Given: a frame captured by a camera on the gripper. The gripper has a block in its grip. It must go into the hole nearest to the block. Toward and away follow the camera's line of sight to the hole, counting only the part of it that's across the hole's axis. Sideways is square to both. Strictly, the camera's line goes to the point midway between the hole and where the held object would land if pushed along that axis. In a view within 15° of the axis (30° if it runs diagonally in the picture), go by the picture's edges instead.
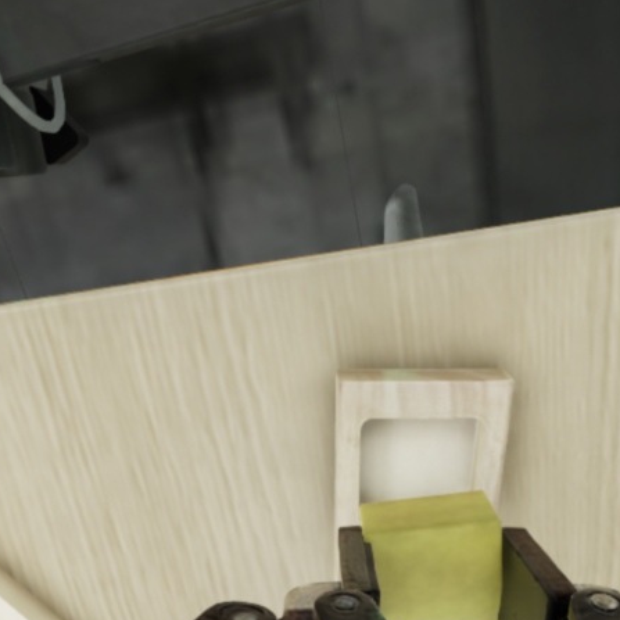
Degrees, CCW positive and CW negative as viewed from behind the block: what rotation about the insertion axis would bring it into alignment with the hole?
-8°
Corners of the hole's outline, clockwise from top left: (360, 418), (488, 418), (474, 526), (356, 527)
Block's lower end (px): (424, 548)
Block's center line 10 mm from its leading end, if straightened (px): (431, 568)
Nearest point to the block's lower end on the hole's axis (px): (452, 552)
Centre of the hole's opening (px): (419, 474)
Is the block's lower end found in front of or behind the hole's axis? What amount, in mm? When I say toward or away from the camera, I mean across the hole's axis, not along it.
4.0 mm in front
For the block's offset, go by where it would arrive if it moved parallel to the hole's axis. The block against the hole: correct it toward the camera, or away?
away
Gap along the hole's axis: 49.2 mm
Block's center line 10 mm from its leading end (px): (431, 569)
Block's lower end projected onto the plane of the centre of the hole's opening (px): (397, 471)
